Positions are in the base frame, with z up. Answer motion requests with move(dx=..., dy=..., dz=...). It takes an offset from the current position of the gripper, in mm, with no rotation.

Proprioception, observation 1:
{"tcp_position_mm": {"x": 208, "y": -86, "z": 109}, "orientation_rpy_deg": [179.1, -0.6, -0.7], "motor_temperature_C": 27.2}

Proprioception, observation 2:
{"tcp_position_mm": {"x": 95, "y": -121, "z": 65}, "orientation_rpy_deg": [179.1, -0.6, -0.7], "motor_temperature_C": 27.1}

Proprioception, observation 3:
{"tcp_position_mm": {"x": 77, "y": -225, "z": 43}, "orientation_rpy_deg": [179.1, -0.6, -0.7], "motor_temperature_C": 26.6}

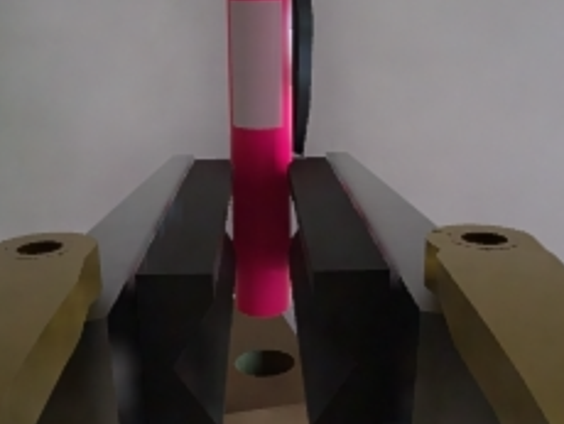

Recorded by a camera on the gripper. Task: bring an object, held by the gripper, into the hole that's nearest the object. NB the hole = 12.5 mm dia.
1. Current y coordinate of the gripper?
-225
